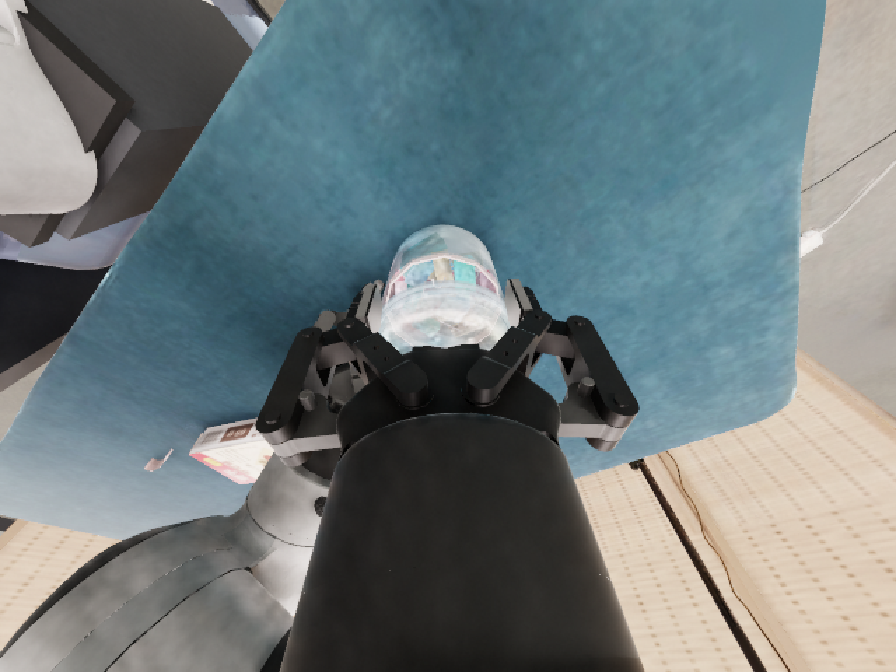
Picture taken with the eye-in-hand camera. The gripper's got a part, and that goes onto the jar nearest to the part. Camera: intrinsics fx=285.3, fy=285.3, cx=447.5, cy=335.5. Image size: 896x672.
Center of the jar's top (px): [443, 311]
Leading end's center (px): [444, 333]
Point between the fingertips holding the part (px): [443, 291]
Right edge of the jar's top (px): [501, 310]
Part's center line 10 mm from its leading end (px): [445, 343]
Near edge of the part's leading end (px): [444, 279]
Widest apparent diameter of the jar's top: 116 px
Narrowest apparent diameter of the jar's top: 96 px
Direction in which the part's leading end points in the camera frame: [-0.05, -0.77, 0.63]
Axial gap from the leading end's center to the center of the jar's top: 23.6 mm
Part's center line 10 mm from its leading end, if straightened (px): [445, 341]
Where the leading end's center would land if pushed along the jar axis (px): [444, 315]

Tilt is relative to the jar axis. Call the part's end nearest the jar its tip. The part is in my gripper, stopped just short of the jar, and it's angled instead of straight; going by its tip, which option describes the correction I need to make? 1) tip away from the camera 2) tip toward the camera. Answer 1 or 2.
1
